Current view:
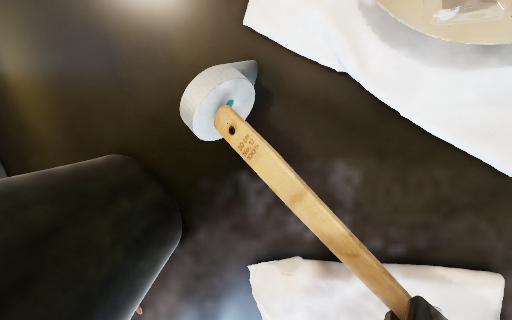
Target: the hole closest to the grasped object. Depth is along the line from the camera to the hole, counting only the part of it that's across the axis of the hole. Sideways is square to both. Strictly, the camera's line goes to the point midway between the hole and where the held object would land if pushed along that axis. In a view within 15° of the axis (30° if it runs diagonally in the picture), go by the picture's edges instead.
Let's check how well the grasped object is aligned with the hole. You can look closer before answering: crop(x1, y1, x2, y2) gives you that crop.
crop(180, 60, 310, 190)
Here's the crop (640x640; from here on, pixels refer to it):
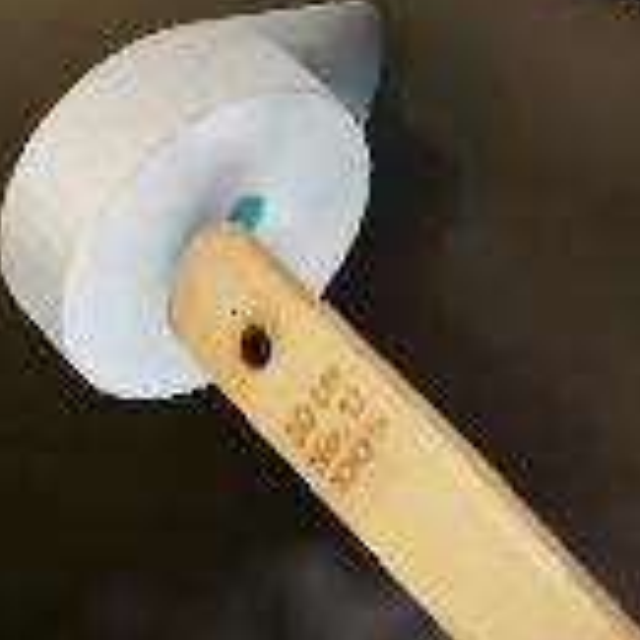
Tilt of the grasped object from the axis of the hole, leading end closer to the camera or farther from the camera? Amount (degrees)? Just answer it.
closer, 2°
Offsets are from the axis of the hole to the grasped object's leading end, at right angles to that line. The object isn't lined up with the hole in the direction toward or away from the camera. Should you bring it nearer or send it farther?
Farther
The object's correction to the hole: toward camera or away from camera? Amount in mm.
Away from camera, 8.1 mm.
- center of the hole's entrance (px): (227, 255)
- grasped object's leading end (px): (192, 263)
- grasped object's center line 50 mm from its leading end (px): (395, 475)
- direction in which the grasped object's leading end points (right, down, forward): [-0.64, -0.67, 0.37]
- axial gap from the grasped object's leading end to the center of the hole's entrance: 2.1 mm
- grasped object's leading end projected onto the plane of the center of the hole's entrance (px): (184, 255)
